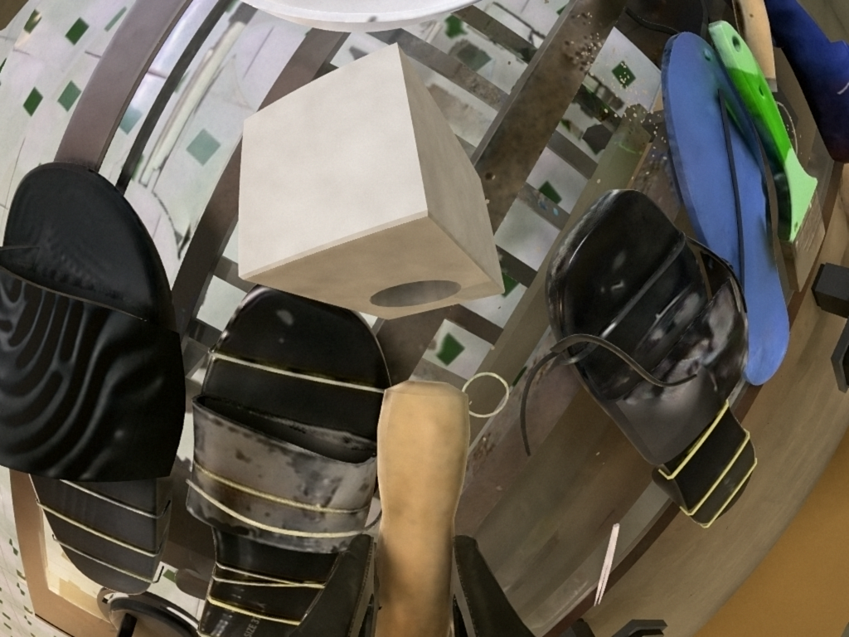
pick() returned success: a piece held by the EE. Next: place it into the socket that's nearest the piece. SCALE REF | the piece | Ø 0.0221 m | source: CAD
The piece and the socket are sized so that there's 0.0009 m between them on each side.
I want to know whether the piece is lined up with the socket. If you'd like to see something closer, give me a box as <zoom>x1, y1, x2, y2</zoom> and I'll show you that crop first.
<zoom>250, 167, 720, 637</zoom>
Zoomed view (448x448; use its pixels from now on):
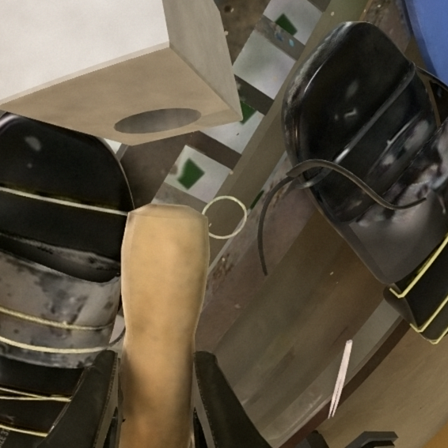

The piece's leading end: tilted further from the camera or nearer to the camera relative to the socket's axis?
Nearer

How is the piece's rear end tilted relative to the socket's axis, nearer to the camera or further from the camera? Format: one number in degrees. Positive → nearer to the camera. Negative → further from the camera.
-5

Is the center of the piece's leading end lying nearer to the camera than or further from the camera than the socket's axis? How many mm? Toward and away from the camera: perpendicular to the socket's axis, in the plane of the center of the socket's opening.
4 mm nearer

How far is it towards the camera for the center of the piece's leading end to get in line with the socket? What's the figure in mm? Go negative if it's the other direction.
-4

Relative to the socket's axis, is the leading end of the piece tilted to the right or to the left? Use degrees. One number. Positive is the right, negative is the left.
12

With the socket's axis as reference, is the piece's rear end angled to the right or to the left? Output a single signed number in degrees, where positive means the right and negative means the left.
-12
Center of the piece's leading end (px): (168, 204)
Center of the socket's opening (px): (157, 122)
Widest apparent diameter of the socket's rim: 89 px
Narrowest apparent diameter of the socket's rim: 22 px
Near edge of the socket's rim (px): (156, 109)
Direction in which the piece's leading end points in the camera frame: [0.06, -0.99, 0.10]
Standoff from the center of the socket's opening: 23 mm
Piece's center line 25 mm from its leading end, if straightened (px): (183, 301)
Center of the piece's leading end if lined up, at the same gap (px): (170, 205)
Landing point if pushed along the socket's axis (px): (155, 118)
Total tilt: 13°
